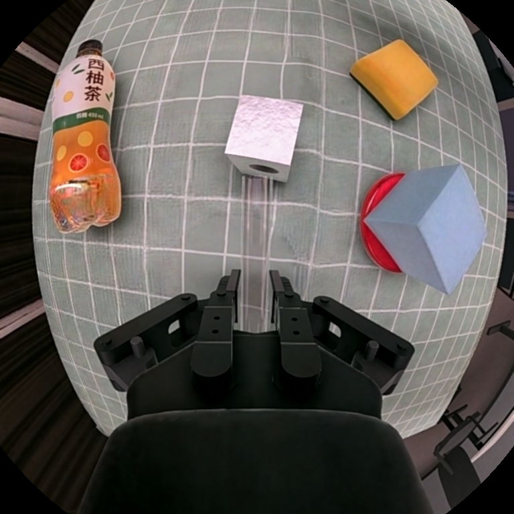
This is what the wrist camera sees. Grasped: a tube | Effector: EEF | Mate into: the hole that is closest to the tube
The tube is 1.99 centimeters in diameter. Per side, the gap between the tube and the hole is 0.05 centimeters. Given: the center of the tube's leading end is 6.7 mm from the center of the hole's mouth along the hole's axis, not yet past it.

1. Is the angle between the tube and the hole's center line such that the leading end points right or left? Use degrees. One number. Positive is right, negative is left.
-11.2

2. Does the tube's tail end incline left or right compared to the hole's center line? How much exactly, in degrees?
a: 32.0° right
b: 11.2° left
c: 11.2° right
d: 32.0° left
c

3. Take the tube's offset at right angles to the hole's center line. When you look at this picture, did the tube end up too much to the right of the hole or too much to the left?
left

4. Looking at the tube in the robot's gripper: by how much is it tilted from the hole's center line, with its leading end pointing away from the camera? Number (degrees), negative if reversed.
-0.9

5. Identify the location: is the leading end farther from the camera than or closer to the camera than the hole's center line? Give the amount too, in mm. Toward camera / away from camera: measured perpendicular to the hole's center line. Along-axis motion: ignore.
Unclear from this view: somewhere between 10 mm closer and 5 mm farther. I'd look again from closer, or from another side.
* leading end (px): [257, 177]
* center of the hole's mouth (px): [263, 169]
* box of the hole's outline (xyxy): [248, 164, 279, 173]
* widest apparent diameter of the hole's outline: 31 px
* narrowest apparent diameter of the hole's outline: 6 px
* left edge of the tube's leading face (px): [242, 176]
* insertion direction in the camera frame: [0.22, -0.96, -0.19]
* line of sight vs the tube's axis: 81.8°
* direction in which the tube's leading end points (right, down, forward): [0.03, -0.98, -0.22]
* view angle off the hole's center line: 78.4°
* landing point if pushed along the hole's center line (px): [259, 167]
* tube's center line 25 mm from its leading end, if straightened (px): [249, 213]
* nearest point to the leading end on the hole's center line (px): [261, 178]
